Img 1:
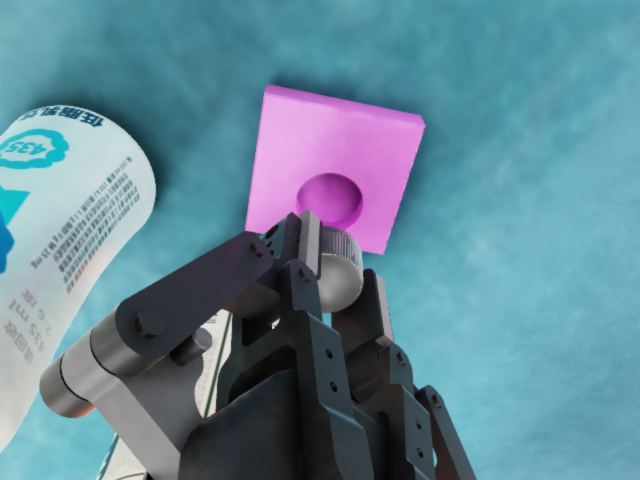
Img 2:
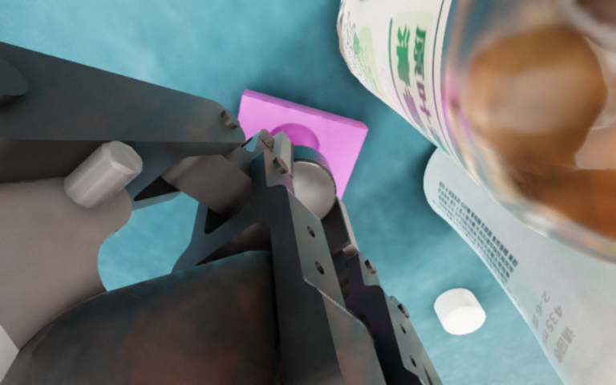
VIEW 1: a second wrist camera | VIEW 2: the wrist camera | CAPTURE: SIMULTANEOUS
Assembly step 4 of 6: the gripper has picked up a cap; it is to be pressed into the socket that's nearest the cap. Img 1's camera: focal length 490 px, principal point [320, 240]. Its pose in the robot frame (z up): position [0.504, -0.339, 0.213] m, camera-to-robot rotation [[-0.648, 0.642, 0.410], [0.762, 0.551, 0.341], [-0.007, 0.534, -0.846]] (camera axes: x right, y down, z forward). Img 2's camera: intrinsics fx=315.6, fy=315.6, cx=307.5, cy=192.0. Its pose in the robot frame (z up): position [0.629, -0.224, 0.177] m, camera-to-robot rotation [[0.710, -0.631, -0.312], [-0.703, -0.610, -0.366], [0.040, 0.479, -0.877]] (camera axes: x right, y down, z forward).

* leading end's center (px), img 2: [297, 177]
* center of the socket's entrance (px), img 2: [292, 150]
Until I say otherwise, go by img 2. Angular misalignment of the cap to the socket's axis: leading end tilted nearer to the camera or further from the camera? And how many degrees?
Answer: 2.1° further
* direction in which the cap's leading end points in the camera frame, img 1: [0.03, -0.57, 0.82]
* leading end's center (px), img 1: [324, 257]
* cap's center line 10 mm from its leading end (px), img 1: [323, 272]
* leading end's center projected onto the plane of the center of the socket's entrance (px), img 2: [296, 146]
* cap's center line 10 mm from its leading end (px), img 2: [298, 187]
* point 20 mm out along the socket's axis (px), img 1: [329, 226]
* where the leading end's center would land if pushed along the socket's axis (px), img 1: [324, 209]
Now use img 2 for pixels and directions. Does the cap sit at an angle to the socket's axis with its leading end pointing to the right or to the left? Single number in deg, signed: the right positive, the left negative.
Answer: -1.6
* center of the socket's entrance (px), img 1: [329, 204]
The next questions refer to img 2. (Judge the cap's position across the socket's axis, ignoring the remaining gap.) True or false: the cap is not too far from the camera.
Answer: True
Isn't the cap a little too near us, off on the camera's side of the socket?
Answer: Yes
